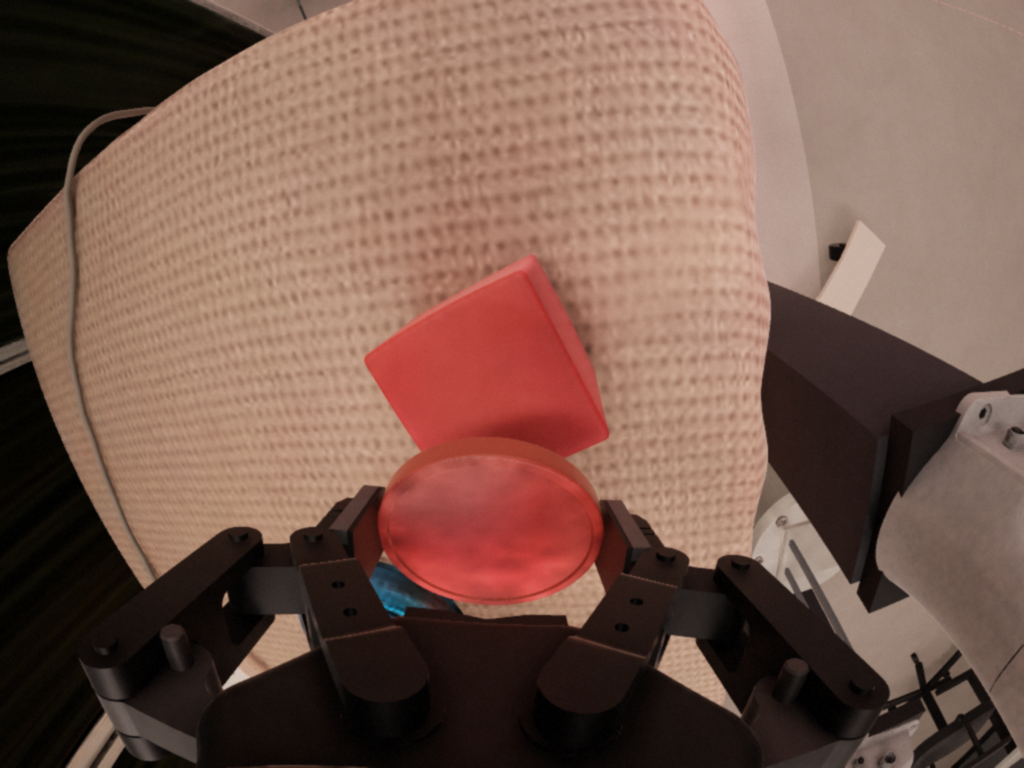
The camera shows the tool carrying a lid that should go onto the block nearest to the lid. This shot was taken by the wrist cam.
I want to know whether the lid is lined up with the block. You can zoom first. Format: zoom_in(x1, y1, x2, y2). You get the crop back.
zoom_in(220, 130, 760, 670)
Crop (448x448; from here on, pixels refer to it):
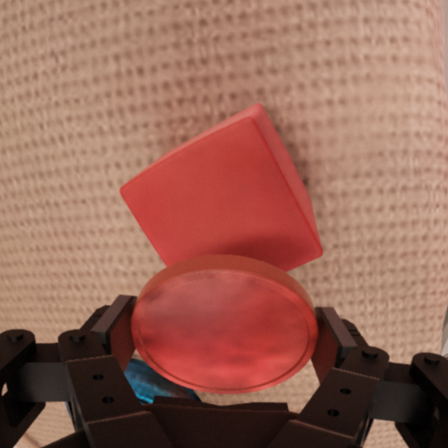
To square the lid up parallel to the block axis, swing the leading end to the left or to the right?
right
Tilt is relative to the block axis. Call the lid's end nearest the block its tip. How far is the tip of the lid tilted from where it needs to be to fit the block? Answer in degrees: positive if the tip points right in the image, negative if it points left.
-7°
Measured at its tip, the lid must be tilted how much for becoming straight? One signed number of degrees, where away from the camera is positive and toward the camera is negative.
+7°
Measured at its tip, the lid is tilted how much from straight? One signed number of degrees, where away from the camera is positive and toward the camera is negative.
-7°
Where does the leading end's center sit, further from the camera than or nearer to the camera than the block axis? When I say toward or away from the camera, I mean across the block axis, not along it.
further
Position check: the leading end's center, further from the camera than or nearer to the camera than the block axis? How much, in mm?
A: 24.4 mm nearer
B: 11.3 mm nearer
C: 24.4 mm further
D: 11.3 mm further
C
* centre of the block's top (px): [218, 222]
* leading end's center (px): [224, 327]
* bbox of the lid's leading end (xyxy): [134, 254, 315, 379]
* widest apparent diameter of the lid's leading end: 181 px
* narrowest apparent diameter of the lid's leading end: 125 px
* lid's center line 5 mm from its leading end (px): [224, 336]
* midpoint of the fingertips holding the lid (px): [224, 324]
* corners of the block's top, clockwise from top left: [114, 189], [249, 112], [325, 256], [195, 310]
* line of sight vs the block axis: 25 degrees
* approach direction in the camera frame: [0.10, -0.36, 0.93]
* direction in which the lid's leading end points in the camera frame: [0.01, -0.49, 0.87]
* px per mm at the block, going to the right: 2.2
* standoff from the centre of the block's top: 39.1 mm
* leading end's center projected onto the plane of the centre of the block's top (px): [235, 276]
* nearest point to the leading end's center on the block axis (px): [202, 265]
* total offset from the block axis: 28.3 mm
